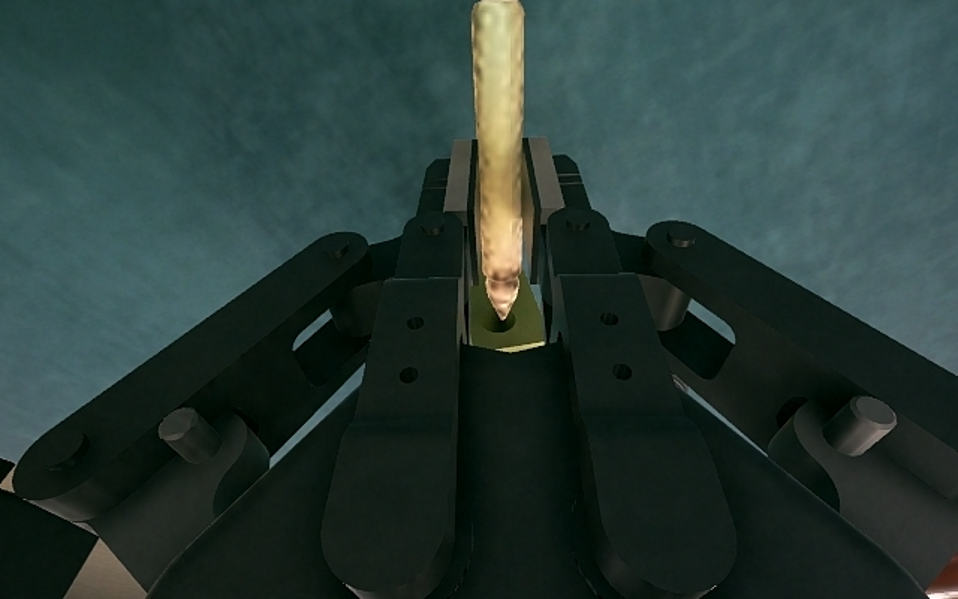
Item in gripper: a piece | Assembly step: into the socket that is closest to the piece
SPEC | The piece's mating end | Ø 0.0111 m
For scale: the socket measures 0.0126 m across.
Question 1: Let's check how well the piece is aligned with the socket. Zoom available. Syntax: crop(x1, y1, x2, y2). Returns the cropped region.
crop(390, 180, 580, 370)
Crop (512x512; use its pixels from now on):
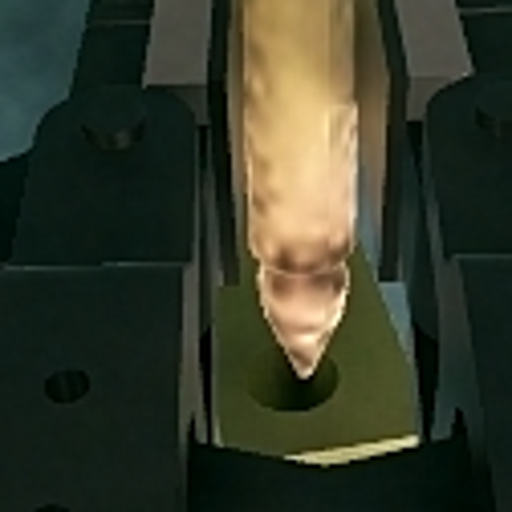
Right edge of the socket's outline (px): [339, 376]
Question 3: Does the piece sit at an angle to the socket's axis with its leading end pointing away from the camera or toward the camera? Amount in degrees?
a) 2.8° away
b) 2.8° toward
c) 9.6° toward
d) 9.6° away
c
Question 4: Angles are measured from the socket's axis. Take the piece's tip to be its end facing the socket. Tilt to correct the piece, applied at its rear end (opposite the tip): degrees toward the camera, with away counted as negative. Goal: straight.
9.6°
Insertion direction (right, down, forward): [0.04, 0.73, 0.68]
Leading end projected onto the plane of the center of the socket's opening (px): [304, 389]
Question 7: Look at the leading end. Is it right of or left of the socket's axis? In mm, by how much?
Right, 1.7 mm
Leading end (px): [304, 373]
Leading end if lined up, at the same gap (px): [291, 361]
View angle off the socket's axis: 44.1°
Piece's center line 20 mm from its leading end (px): [302, 238]
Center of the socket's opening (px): [291, 377]
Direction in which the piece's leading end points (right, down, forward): [0.04, 0.83, 0.55]
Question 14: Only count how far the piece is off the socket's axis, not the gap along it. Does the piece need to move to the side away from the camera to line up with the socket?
Yes
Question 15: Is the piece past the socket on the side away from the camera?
No
